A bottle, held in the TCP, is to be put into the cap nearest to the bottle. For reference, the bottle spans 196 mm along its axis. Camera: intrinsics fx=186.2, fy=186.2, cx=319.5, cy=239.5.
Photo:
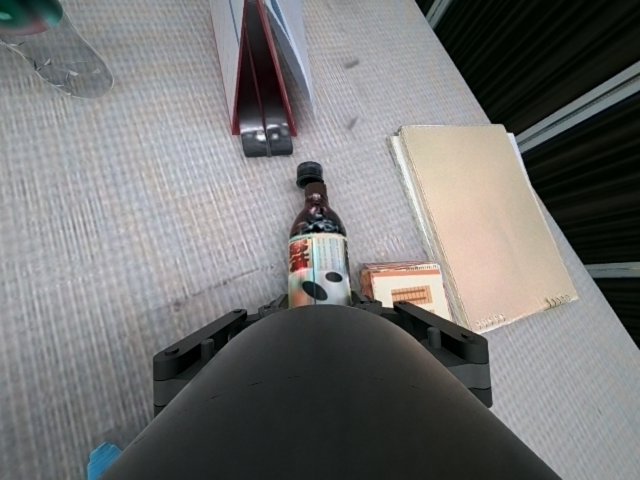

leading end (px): (315, 187)
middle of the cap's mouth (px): (310, 183)
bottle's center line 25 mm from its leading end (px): (316, 209)
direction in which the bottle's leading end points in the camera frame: [-0.04, -0.97, 0.22]
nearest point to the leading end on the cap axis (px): (310, 187)
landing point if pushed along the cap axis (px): (315, 183)
